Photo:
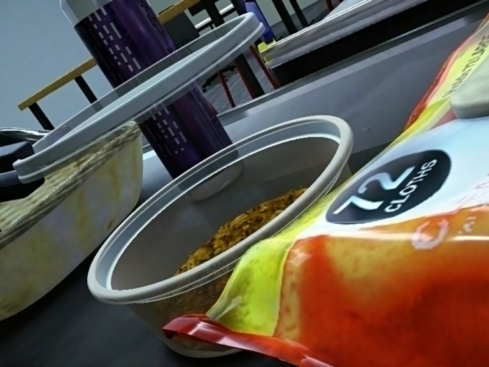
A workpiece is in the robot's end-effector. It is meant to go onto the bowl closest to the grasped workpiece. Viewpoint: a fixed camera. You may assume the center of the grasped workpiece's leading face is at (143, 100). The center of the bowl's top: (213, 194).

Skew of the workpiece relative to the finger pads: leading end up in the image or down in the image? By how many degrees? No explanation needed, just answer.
Down, 72 deg
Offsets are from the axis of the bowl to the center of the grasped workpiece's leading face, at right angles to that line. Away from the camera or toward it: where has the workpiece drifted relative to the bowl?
Away from it
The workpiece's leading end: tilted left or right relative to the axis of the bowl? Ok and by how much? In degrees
Right, 1 deg
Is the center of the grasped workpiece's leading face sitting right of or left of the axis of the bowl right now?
Left
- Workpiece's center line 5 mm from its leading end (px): (137, 91)
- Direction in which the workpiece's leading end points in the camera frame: [0.50, 0.81, 0.31]
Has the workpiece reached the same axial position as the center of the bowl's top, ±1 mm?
No
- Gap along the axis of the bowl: 41.7 mm
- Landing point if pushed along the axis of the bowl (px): (193, 178)
